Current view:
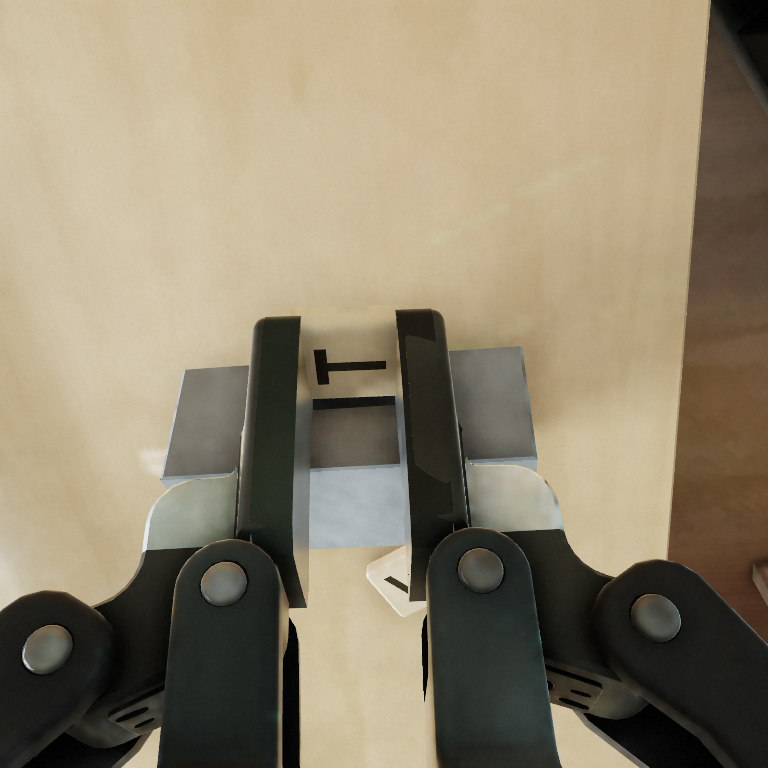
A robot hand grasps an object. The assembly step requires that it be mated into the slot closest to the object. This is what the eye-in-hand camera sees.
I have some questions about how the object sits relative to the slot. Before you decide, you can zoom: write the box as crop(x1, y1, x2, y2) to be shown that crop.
crop(240, 240, 480, 480)
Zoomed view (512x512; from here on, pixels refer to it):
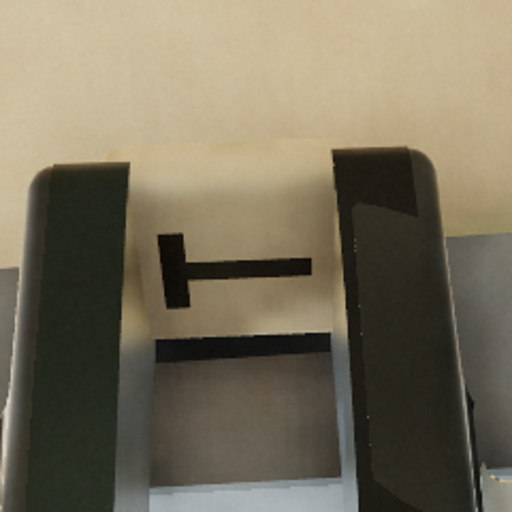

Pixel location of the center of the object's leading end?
(241, 319)

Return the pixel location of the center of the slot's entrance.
(241, 324)

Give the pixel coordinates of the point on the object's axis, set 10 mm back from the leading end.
(236, 240)

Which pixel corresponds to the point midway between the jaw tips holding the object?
(236, 235)

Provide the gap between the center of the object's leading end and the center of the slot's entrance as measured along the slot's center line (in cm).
0.7

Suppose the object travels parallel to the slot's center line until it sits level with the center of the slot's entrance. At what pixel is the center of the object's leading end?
(253, 367)

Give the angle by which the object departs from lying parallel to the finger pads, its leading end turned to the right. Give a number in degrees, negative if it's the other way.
0

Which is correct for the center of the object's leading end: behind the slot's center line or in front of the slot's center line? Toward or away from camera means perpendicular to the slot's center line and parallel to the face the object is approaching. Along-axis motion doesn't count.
In front

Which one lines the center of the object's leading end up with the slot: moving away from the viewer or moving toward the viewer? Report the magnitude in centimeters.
0.5 cm away

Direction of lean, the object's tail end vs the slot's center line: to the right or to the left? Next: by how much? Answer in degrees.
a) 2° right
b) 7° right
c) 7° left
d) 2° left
b

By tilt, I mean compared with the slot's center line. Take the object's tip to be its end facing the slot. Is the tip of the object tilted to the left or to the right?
The tip is tilted to the left.

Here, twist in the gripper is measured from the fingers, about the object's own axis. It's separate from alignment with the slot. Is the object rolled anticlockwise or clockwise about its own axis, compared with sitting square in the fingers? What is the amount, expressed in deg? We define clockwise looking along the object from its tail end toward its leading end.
0°
